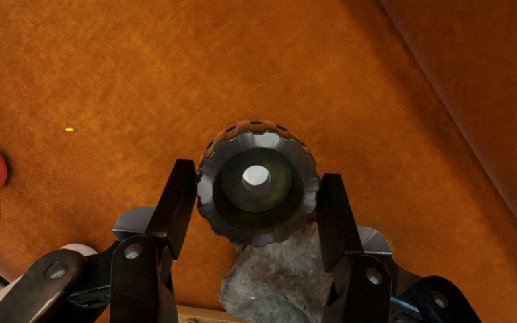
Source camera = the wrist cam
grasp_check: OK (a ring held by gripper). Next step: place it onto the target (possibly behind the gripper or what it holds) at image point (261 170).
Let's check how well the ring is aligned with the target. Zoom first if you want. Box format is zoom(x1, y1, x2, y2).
zoom(180, 110, 320, 250)
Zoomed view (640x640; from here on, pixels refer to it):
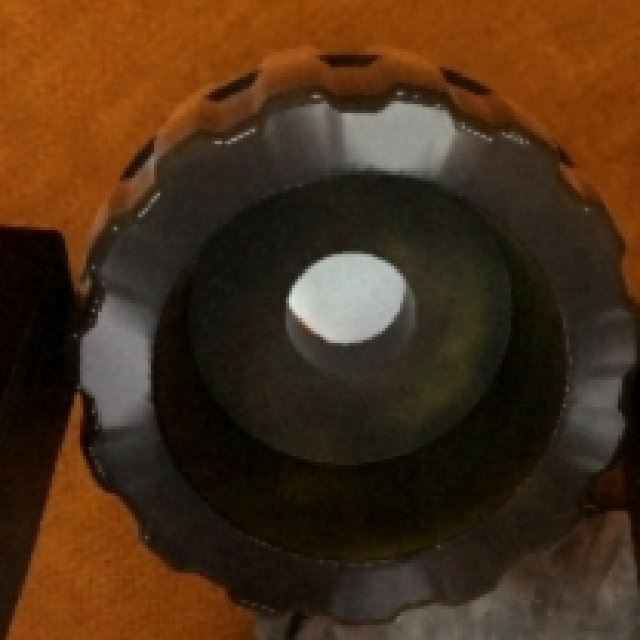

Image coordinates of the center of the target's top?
(375, 274)

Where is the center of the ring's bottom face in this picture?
(345, 285)

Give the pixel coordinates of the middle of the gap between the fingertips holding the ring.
(370, 285)

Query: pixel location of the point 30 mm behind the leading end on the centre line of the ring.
(362, 372)

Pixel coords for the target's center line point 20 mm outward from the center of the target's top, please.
(358, 332)

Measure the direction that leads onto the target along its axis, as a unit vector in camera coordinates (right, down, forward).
[0.11, -0.30, 0.95]

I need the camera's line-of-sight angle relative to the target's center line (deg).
21°

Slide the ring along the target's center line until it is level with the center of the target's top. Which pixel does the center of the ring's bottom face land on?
(352, 265)

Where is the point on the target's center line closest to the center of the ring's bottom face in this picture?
(369, 295)

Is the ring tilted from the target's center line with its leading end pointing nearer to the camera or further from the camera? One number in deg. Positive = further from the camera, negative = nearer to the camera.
7

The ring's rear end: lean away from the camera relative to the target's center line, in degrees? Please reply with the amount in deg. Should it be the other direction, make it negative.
-7

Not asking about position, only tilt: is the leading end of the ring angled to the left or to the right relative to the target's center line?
Left

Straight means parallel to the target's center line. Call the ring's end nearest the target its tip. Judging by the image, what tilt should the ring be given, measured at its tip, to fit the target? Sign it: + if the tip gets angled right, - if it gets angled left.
9°
